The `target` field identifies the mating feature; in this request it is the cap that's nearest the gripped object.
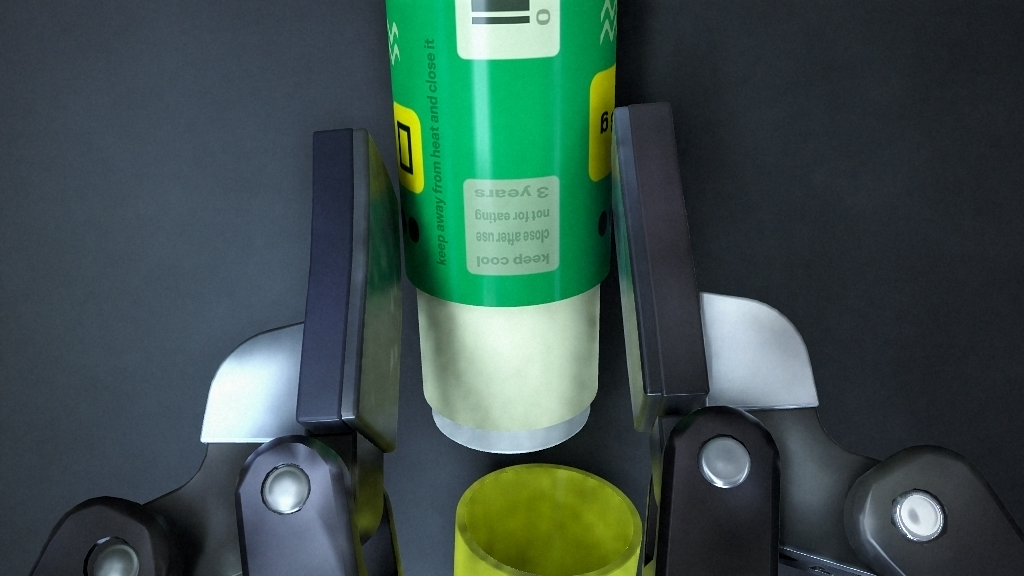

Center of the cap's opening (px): (549, 517)
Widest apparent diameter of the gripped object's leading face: 157 px
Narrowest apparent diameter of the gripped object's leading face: 84 px
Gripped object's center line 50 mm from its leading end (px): (503, 92)
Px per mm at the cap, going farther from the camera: 3.9
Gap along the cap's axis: 19 mm
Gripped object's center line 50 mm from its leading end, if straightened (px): (533, 93)
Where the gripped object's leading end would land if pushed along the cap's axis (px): (504, 508)
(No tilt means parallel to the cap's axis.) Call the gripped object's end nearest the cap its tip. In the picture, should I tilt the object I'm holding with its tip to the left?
Yes
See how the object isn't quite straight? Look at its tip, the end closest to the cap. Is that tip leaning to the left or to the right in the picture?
Right
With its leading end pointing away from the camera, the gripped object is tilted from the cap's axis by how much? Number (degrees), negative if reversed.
0.4
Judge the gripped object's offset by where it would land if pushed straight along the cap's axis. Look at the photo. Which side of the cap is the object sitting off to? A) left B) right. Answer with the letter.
A
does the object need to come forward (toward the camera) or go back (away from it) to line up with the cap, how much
forward, 1 mm
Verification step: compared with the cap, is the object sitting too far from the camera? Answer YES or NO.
YES
